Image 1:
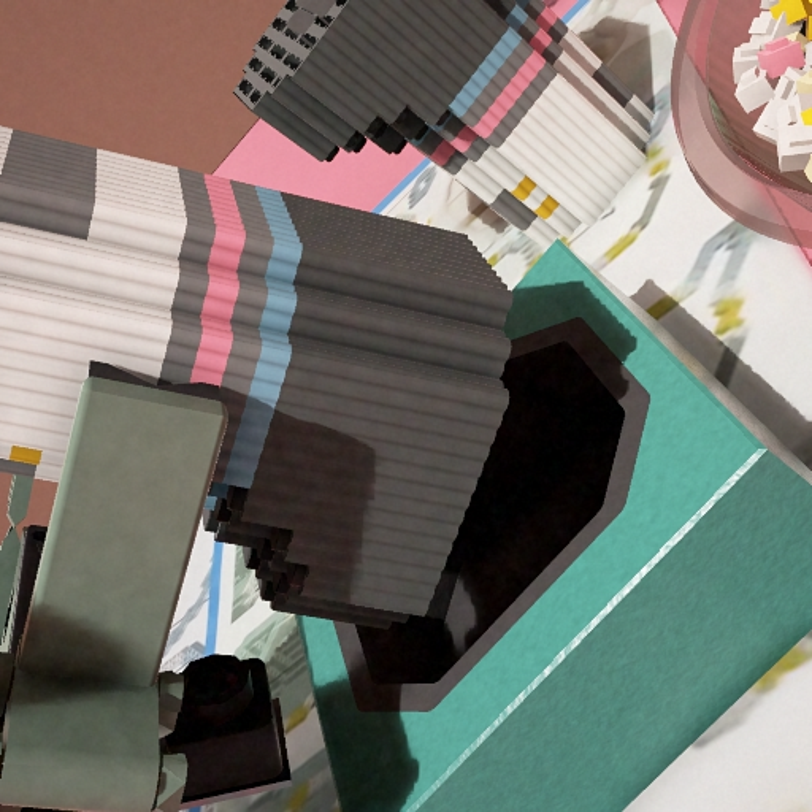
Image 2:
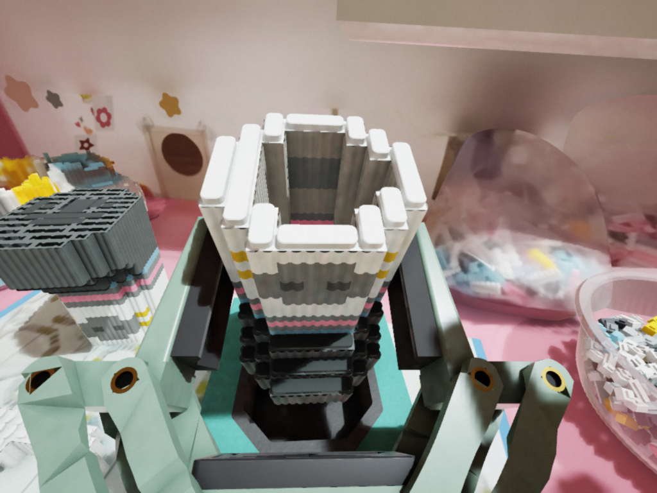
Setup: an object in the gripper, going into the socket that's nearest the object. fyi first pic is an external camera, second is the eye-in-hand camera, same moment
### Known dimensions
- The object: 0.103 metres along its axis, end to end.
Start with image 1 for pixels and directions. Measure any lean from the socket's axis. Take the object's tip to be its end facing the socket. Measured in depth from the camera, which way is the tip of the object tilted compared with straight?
Toward the camera

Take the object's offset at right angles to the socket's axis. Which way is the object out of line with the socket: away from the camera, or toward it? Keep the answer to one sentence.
It is out of line toward the camera.

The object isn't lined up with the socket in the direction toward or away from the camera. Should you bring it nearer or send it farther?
Farther

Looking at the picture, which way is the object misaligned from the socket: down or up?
Up

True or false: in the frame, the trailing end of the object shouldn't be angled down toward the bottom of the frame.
True

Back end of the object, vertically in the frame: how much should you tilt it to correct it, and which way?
21°, up

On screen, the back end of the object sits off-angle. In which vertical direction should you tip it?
Up
